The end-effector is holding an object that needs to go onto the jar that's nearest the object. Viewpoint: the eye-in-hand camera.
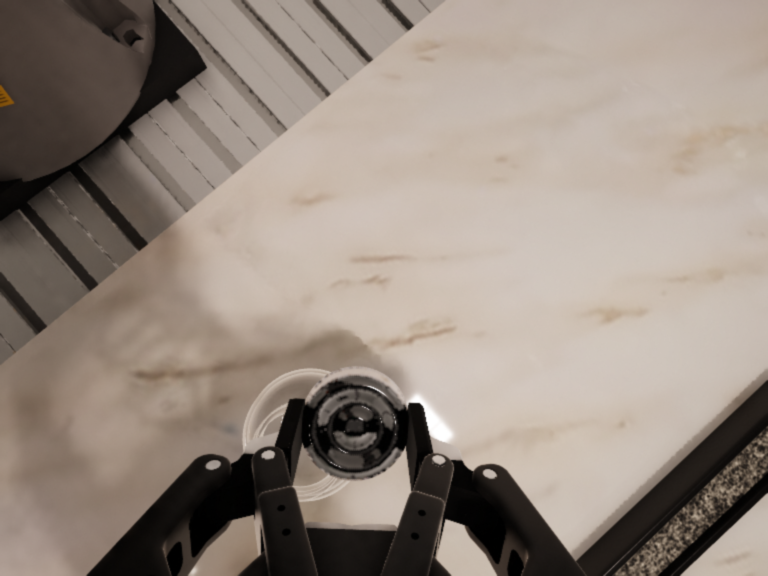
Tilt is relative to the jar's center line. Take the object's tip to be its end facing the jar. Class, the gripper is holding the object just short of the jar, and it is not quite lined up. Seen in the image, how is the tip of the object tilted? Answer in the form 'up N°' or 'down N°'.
up 9°
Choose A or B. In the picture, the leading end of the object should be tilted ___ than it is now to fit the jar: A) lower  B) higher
A
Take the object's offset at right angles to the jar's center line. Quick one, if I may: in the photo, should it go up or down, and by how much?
Down, 19.2 mm
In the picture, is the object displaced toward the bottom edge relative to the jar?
No
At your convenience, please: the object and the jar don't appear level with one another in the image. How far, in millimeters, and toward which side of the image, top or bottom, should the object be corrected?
Toward the bottom, 19.2 mm
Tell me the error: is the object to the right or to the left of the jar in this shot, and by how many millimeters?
To the right, 29.5 millimeters
